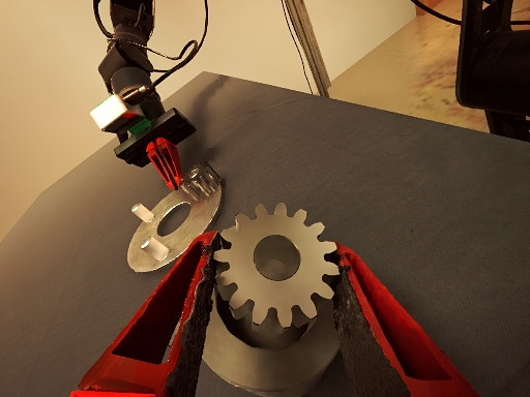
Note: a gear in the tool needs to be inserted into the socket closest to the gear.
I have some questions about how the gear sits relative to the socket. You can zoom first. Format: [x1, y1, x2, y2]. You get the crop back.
[130, 180, 340, 390]
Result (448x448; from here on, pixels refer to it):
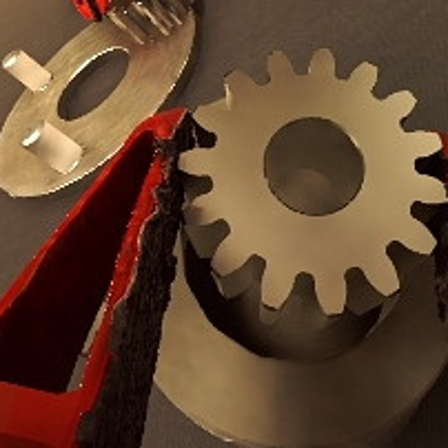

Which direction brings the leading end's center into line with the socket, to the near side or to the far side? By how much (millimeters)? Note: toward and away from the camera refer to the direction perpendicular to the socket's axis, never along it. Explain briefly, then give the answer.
Leading end at (302, 207), socket at (295, 231)
Gap along the axis ≈ 11.9 mm
Pushed straight in, it lands at (295, 227)
Its miss has a component of 3.3 px to the far side
Scale that way ≈ 4.68 px/mm
Offset = 3.3 / 4.68 = 0.7 mm
=> 0.7 mm to the near side

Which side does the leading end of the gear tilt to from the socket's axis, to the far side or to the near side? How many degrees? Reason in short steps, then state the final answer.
If it were straight, the gear would be seen about 22° from end-on
It's seen about 15° from end-on
Its back end leans 22 - 15 = 7° to the near side, so its leading end points to the far side
=> 7° to the far side

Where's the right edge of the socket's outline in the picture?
(406, 270)

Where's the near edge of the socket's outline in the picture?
(256, 355)

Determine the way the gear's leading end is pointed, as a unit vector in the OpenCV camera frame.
[-0.05, 0.53, 0.84]

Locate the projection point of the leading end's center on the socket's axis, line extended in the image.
(301, 210)
